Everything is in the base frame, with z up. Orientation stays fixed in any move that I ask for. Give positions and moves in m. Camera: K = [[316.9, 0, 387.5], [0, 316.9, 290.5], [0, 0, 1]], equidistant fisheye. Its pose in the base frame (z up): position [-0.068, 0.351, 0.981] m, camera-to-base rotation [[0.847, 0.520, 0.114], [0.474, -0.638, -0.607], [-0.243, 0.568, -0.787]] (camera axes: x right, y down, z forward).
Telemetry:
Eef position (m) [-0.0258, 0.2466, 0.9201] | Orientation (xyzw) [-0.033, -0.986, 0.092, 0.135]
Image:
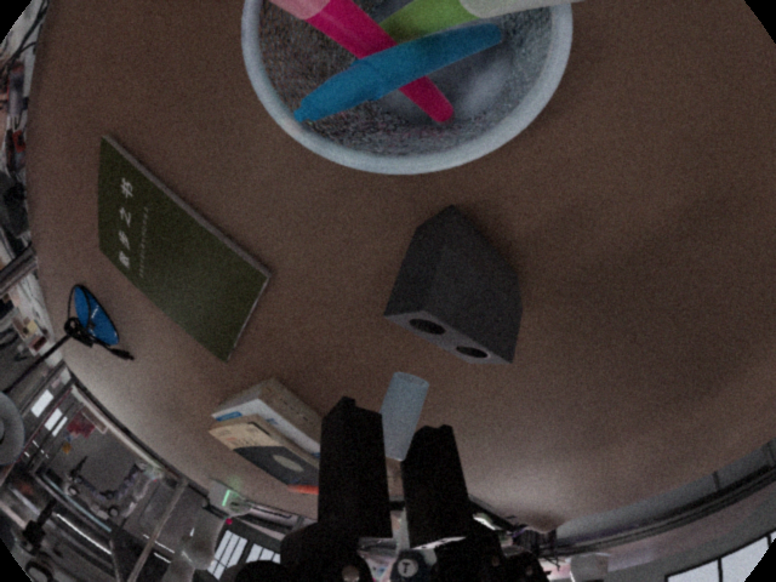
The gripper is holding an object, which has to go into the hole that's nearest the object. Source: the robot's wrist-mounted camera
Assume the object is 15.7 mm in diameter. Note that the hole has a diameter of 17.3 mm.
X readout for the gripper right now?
-0.0258 m
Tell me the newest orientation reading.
[-0.033, -0.986, 0.092, 0.135]
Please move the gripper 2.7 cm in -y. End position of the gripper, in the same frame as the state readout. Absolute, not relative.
[-0.0258, 0.2196, 0.9201]
